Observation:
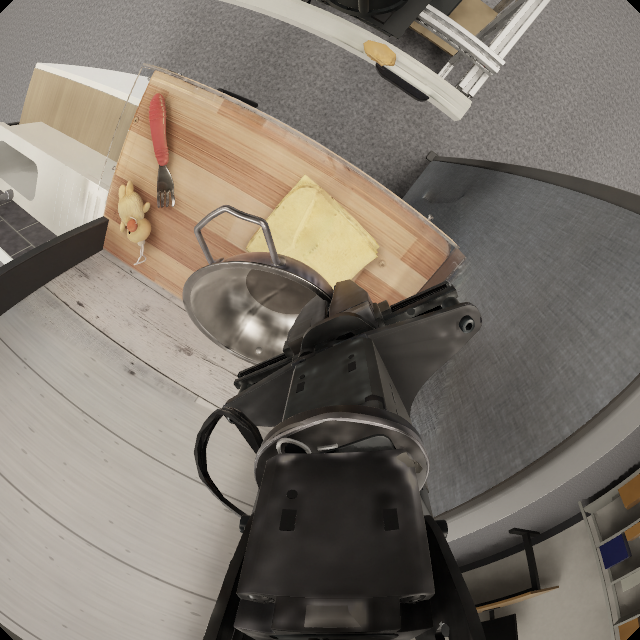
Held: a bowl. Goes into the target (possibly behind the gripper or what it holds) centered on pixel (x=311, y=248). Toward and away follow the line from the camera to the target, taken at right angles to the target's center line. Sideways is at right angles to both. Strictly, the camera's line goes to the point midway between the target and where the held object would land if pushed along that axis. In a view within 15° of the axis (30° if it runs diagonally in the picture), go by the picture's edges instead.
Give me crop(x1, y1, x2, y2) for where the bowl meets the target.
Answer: crop(190, 80, 480, 370)
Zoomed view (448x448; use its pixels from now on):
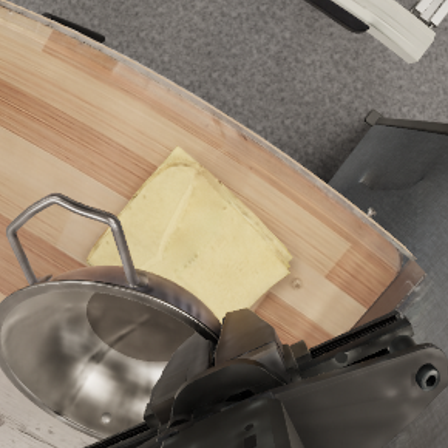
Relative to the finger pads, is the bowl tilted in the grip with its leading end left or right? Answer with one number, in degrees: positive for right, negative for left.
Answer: 21
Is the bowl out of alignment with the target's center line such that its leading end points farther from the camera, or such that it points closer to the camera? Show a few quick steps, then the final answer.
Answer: If it were straight, the bowl would be seen about 29° from end-on
It's seen about 50° from end-on
Its tail end leans 50 - 29 = 21° farther from the camera, so its leading end points closer to the camera
Answer: closer
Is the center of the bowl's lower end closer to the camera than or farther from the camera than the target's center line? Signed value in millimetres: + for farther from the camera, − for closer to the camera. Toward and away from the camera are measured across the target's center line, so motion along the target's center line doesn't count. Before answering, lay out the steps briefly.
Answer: Leading end at [139, 323], target at [187, 259]
Gap along the axis ≈ 142.5 mm
Pushed straight in, it lands at [189, 232]
Its miss has a component of 24.8 px closer to the camera
Scale that way ≈ 1.4 px/mm
Offset = 24.8 / 1.4 = 17.7 mm
Answer: -17.7
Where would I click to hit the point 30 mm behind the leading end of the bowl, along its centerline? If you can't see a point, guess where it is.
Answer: [116, 383]
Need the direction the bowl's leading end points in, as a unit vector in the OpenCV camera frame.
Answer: [0.20, -0.78, 0.59]
